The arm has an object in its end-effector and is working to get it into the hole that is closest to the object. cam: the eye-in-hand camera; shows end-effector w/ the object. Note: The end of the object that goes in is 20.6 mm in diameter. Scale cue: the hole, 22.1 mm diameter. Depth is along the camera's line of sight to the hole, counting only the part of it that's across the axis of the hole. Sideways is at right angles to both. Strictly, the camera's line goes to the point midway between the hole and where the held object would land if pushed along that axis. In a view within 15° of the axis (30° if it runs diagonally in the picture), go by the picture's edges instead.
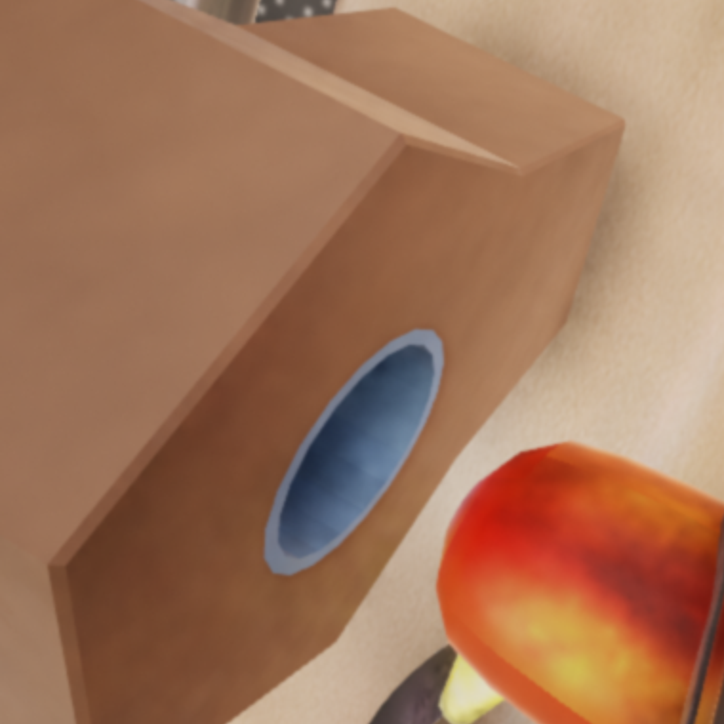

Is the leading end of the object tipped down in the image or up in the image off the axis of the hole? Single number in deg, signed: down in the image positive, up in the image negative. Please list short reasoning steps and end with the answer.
Leading end at (468, 510)
10 mm back along its center line: (579, 577)
If it were straight, that would be at (581, 574)
The difference has a component of 4.1 px down in the image
At about 14.02 px/mm, that's 4.1 / 14.02 = 0.3 mm
Its tail end leans asin(0.3 / 10) = 2° that way, so its leading end points up in the image
Final answer: -2
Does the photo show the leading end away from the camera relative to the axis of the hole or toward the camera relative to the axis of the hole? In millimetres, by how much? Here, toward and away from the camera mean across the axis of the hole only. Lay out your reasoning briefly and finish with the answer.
Leading end at (468, 510), hole at (363, 449)
Gap along the axis ≈ 15.1 mm
Pushed straight in, it lands at (306, 418)
Its miss has a component of 64.7 px toward the camera
Scale that way ≈ 4.39 px/mm
Offset = 64.7 / 4.39 = 14.7 mm
Final answer: toward, 14.7 mm
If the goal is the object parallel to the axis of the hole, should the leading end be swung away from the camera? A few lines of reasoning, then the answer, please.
Leading end at (468, 510)
10 mm back along its center line: (579, 577)
If it were straight, that would be at (581, 574)
The difference has a component of 0.6 px toward the camera
At about 1.23 px/mm, that's 0.6 / 1.23 = 0.5 mm
Its tail end leans asin(0.5 / 10) = 3° that way, so its leading end points away from the camera
Final answer: no
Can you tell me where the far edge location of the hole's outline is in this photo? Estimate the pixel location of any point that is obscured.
(395, 468)
